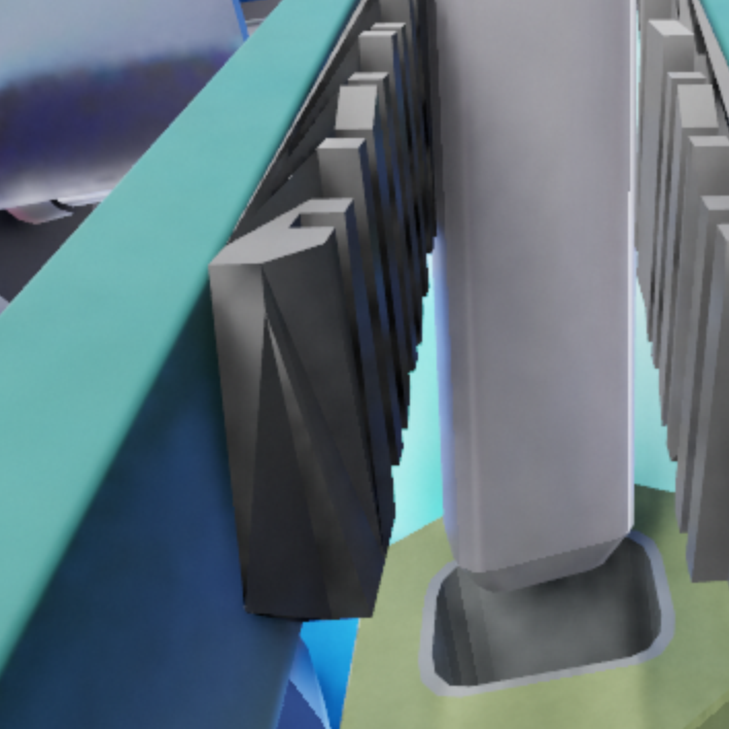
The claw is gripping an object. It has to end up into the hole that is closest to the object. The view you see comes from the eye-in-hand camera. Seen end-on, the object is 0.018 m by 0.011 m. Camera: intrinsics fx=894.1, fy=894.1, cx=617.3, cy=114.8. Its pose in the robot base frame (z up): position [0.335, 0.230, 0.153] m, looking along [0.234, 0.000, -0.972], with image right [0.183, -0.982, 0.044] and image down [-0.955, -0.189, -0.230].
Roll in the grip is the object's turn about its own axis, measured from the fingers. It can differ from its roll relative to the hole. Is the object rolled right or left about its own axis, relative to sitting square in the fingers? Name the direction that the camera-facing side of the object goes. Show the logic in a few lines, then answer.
Across its leading end, its midline runs from [462, 572] to [611, 534]
Square in the fingers, that would run from [461, 556] to [616, 549]
So it's rolled about 16° right
Answer: right
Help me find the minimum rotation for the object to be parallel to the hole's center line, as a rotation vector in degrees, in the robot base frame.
[-2, -5, 5]
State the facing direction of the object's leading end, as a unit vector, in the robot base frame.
[-0.88, -0.18, -0.44]
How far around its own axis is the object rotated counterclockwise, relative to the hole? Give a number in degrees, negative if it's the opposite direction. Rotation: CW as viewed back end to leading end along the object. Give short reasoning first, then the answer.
Across its leading end, its midline runs from [462, 572] to [611, 534]
Matched to the hole, that would run from [461, 559] to [615, 546]
So it's rolled about 14° counterclockwise
Answer: 14
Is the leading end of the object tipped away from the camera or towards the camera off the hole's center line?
towards
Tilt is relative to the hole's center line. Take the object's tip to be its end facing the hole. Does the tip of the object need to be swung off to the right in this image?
Yes.
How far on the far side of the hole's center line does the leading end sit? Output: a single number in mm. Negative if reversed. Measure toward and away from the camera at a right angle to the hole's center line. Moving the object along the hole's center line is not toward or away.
4.0
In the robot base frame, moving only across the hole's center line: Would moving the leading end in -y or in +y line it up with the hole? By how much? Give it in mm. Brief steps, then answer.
Move right ≈ -0.1 mm, along [0.36, -0.93, -0.08]
Move away from the camera ≈ -4.0 mm, along [0.46, 0.25, -0.85]
y: -0.1 × -0.93 + -4.0 × 0.25 = -0.9 mm
Answer: -y, 0.9 mm
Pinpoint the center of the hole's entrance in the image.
[546, 605]
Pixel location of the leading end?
[539, 553]
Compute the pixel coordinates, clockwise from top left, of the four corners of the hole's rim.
[439, 566], [644, 531], [669, 650], [428, 694]
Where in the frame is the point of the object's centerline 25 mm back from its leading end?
[535, 323]
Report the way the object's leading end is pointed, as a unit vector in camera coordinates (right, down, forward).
[0.00, 0.97, 0.23]
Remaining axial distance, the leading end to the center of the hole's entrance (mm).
2.6 mm
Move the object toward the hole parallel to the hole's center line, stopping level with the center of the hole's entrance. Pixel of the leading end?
[542, 573]
